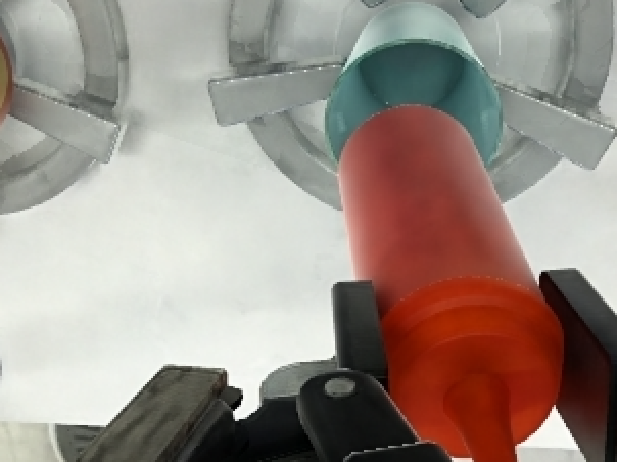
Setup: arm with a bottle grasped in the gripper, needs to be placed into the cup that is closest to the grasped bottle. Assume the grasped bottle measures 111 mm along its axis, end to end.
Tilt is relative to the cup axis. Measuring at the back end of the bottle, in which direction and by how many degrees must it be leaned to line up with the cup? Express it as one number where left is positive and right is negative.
+6°
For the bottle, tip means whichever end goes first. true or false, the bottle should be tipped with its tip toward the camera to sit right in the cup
false
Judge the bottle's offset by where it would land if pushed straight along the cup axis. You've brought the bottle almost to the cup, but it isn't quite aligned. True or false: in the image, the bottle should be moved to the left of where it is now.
False
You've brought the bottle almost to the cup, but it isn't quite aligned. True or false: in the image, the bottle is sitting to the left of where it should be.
True
